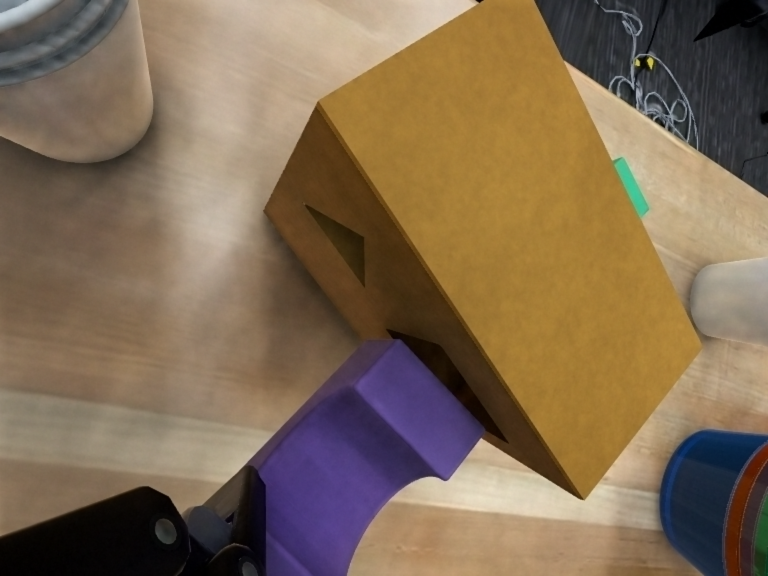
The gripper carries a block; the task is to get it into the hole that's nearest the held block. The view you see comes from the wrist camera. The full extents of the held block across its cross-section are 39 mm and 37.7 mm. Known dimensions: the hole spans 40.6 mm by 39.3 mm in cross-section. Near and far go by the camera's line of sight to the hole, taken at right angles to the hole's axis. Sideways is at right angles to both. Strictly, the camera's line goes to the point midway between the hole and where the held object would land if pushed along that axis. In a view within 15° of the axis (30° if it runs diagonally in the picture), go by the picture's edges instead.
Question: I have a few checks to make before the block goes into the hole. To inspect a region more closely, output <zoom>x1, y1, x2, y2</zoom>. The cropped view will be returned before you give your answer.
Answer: <zoom>10, 126, 460, 576</zoom>
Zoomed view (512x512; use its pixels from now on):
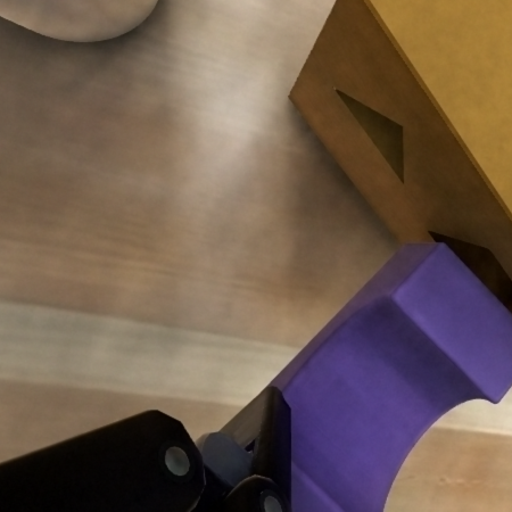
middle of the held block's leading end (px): (466, 287)
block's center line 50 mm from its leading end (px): (339, 431)
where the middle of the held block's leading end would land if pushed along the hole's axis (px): (478, 275)
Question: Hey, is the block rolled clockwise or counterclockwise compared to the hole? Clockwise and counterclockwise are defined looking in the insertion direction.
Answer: counterclockwise
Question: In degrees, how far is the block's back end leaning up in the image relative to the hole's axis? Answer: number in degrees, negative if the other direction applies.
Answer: -5
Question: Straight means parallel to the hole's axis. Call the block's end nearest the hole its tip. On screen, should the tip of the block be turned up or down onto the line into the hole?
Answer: down
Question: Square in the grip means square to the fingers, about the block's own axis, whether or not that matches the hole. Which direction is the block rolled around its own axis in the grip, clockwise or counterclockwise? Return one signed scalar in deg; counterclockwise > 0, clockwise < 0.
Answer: 9
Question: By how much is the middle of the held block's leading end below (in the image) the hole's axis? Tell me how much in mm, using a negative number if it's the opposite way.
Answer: -5.0
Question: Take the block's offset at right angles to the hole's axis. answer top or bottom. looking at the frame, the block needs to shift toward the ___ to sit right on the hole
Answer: bottom
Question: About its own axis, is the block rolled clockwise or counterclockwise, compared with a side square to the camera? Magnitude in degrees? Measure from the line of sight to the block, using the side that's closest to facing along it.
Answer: clockwise, 19 degrees
